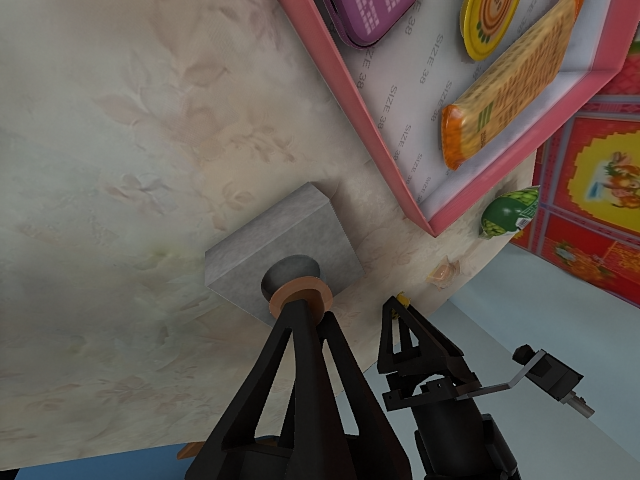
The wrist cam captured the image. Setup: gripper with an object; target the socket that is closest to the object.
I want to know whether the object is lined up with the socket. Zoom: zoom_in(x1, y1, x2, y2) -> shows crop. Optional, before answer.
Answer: zoom_in(200, 210, 350, 360)
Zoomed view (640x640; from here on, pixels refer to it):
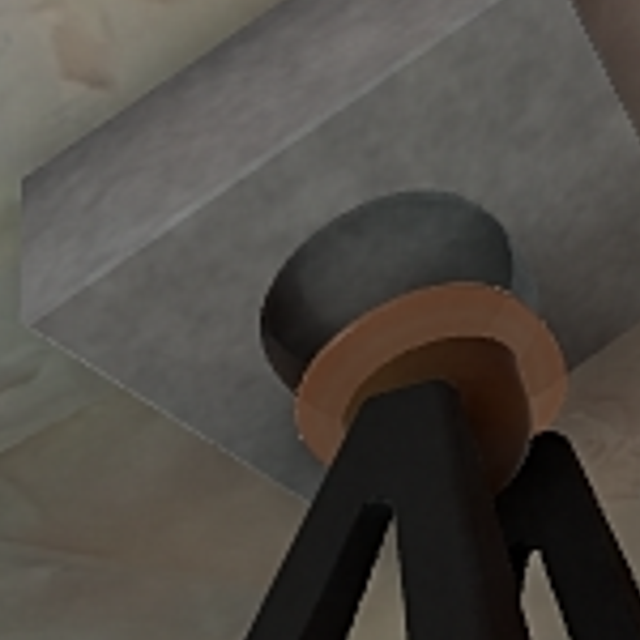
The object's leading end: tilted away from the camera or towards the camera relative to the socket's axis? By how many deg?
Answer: towards, 2 degrees
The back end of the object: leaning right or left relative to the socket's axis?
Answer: left
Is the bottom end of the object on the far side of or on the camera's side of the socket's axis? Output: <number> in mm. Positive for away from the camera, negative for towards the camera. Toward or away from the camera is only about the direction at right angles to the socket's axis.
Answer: 9.2
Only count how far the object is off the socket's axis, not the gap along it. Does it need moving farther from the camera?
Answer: No.
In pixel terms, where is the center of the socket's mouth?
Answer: (416, 318)
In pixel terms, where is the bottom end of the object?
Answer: (445, 392)
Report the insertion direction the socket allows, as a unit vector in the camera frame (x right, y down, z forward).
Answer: [-0.41, -0.52, 0.75]
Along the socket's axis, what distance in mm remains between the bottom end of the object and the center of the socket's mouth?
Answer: 7.6 mm
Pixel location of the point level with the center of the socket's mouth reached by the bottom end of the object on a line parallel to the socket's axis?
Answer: (428, 356)
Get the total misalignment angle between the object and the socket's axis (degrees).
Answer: 4 degrees
